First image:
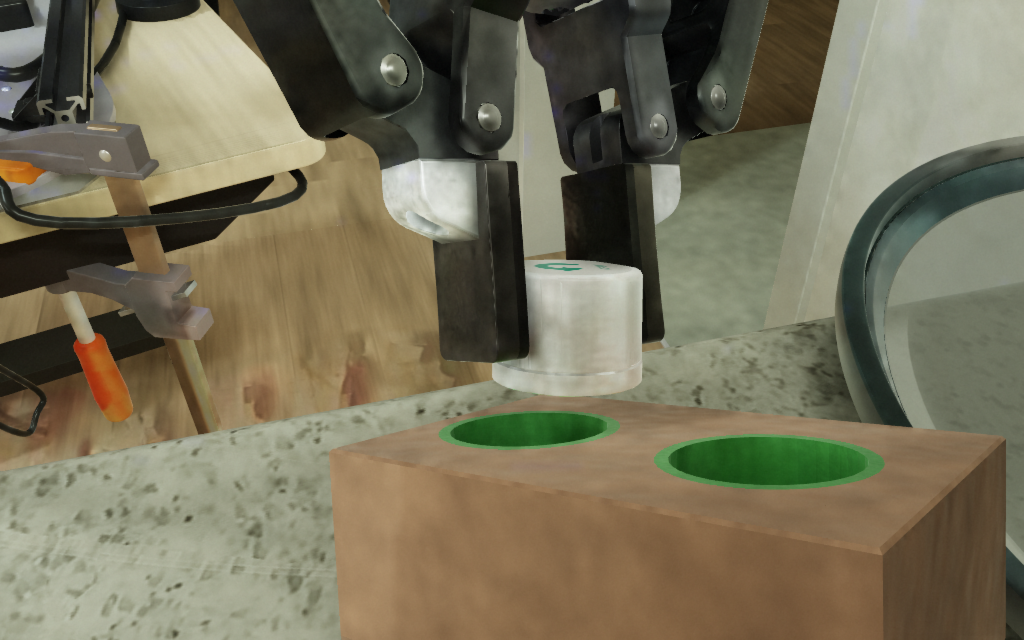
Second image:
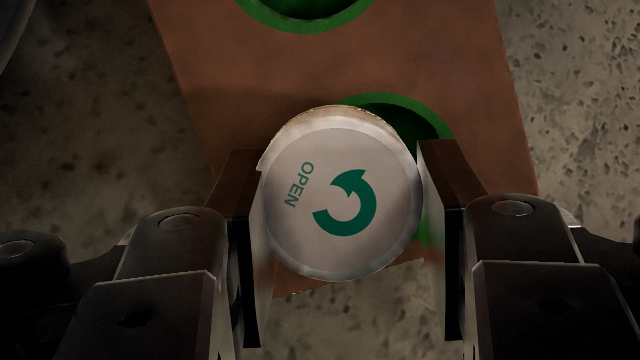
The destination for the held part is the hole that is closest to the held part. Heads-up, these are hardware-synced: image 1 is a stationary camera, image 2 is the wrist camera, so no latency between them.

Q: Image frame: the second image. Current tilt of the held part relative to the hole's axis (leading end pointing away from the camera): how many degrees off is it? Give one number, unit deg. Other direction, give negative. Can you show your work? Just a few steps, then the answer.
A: If it were straight, the held part would be seen about 16° from end-on
It's seen about 10° from end-on
Its back end leans 16 - 10 = 6° towards the camera, so its leading end points away from the camera
So: 6

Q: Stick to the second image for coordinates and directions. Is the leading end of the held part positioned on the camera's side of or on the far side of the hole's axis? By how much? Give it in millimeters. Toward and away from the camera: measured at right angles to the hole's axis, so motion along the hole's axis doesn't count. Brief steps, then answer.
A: The second image: leading end at [336, 177], hole at [376, 173]
The first image: leading end at [566, 377], hole at [529, 428]
Let g be the gap along the axis, d the offset away from the second image's camera, and s the offset to the right in the second image
s ≈ -8.5 mm
In the second image it looks -0.5 mm out along the axis: 0.28 g + 0.95 d + 0.1 s = -0.5
In the first image it looks 10.0 mm out along the axis: 0.98 g + 0.17 d - 0.13 s = 10.0
Solving: g = 9.5 mm, d = -2.4 mm
So: camera's side, 2.4 mm
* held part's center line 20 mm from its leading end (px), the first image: [569, 281]
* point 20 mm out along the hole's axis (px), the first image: [524, 330]
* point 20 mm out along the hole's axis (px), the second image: [381, 202]
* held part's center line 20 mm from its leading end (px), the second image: [335, 197]
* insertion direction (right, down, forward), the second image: [0.04, -0.28, 0.96]
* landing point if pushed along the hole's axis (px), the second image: [337, 165]
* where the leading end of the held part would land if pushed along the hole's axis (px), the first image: [568, 423]

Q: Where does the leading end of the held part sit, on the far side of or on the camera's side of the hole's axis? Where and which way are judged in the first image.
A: far side

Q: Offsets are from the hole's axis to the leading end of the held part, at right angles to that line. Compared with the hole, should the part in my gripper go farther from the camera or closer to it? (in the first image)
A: It should go closer to the camera.
